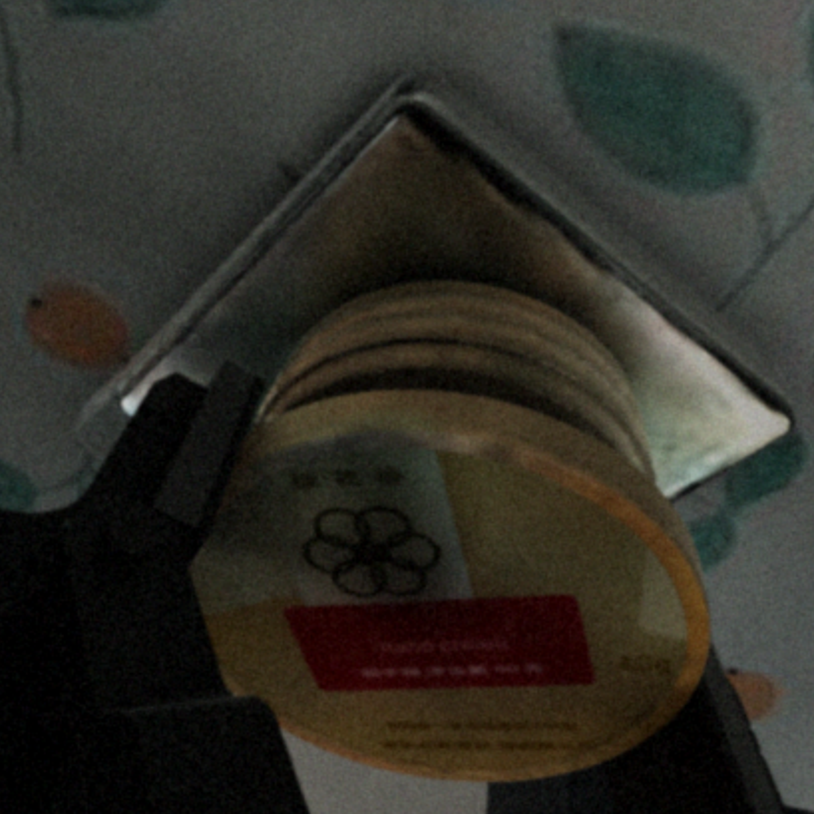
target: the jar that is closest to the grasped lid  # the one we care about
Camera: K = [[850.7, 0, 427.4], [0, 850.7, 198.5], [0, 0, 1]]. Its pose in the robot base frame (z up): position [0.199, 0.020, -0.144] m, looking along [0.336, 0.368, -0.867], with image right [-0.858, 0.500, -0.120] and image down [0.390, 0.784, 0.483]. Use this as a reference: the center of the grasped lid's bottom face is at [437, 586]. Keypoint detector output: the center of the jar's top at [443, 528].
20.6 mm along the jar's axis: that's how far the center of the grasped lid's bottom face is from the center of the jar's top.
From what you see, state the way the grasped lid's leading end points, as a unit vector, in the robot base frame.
[0.00, 0.01, -1.00]
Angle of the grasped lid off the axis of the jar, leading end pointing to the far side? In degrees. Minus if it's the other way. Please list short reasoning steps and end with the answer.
Leading end at [437, 586]
10 mm back along its center line: [429, 651]
If it were straight, that would be at [429, 651]
The difference has a component of 0.5 px to the near side
At about 4.5 px/mm, that's 0.5 / 4.5 = 0.1 mm
Its back end leans asin(0.1 / 10) = 1° that way, so its leading end points to the far side
Final answer: +1
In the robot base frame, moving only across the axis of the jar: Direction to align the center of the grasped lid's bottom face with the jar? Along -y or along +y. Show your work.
Move right ≈ -0.3 mm, along [-0.82, 0.57, 0.00]
Move to the far side ≈ 12.5 mm, along [0.57, 0.82, 0.00]
y: -0.3 × 0.57 + 12.5 × 0.82 = 10.1 mm
Final answer: +y
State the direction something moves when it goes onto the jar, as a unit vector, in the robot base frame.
[0.00, 0.00, -1.00]
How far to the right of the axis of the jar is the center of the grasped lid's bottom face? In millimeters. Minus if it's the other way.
+0.3
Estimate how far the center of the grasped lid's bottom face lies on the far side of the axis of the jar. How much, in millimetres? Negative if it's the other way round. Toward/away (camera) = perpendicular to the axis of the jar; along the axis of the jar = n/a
-12.5
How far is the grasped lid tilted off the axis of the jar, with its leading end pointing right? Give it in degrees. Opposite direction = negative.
0
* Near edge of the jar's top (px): [463, 368]
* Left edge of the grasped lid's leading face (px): [189, 547]
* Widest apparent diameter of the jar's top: 415 px
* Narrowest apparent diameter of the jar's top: 283 px
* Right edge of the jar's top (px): [651, 560]
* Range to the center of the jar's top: 15.9 cm
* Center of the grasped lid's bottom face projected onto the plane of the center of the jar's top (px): [451, 477]
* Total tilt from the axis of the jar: 1 degree
